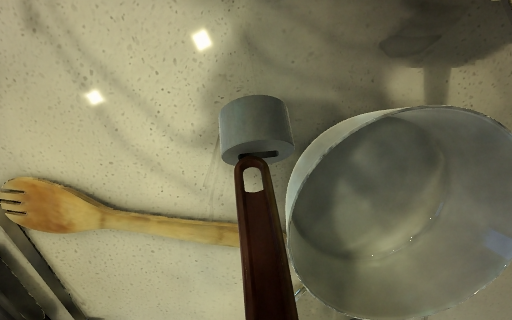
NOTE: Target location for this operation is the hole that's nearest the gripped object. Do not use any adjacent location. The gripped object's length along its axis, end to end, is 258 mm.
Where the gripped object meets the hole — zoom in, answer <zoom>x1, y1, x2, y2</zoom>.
<zoom>160, 110, 350, 300</zoom>
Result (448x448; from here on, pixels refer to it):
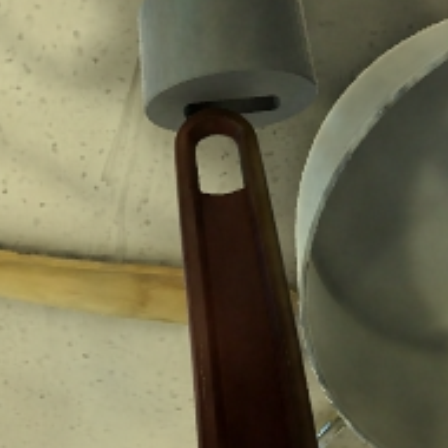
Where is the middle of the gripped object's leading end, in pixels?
[211, 112]
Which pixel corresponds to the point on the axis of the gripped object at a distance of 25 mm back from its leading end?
[223, 203]
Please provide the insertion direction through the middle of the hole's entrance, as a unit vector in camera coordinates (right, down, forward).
[-0.11, -0.94, 0.33]
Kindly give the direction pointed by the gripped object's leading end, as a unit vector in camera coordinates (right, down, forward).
[-0.12, -0.83, 0.55]
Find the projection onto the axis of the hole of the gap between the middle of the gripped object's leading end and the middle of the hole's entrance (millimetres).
2.8 mm
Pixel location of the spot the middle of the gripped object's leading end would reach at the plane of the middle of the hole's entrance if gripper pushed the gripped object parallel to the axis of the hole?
[210, 102]
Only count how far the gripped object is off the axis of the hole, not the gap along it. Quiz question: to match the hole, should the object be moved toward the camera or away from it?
Away from it
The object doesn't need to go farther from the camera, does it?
Yes, it does.
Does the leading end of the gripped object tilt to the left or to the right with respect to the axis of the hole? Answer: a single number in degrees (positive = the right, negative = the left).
-1
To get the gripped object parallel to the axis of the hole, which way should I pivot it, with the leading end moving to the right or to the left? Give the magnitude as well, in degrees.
right, 1 degree
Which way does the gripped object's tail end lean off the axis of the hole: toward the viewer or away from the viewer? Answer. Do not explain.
toward
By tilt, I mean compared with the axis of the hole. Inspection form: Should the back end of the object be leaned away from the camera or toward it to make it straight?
The back end should be leaned 14° away from the camera.
